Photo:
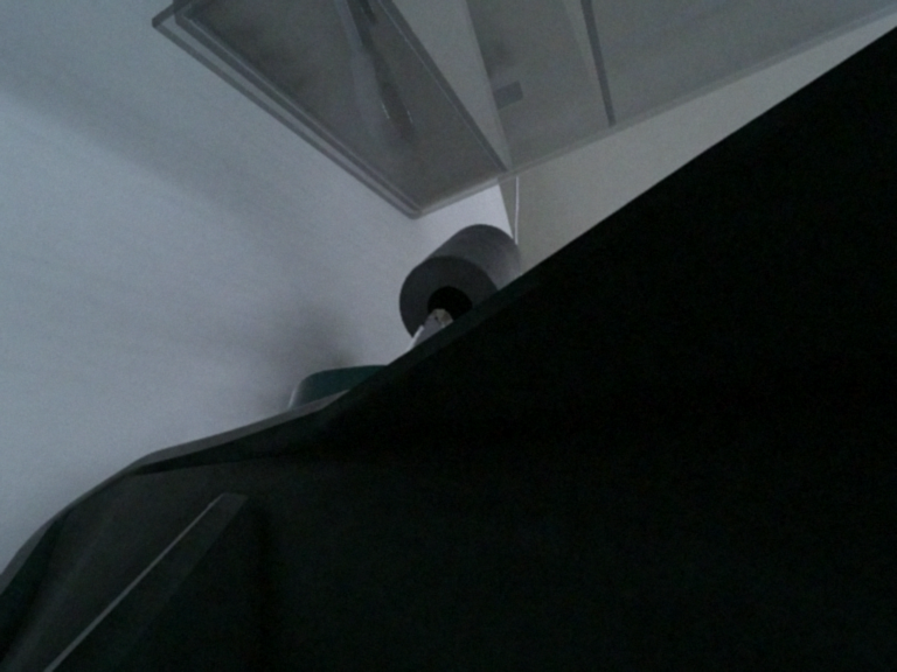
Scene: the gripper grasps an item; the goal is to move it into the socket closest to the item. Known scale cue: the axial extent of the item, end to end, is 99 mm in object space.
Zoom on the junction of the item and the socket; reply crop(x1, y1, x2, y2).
crop(390, 250, 510, 370)
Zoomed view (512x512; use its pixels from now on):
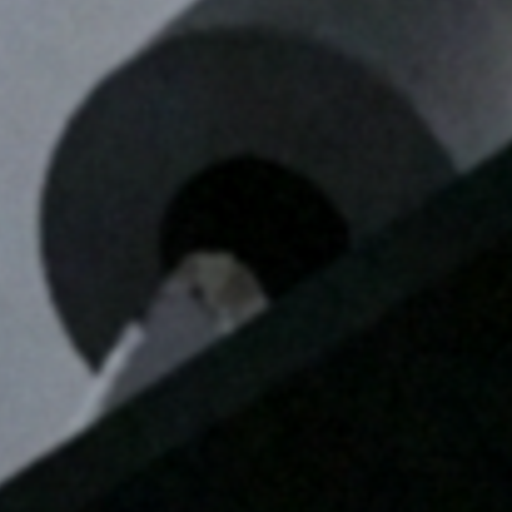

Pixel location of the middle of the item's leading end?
[228, 272]

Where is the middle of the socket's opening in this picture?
[252, 253]

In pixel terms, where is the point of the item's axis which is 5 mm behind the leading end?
[203, 318]

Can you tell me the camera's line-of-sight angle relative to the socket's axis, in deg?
23°

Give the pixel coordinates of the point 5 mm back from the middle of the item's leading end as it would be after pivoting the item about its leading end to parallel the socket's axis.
[204, 304]

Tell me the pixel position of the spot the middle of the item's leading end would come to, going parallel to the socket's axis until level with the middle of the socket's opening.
[246, 247]

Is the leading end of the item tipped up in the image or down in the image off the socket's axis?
up

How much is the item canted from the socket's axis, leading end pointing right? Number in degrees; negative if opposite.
1
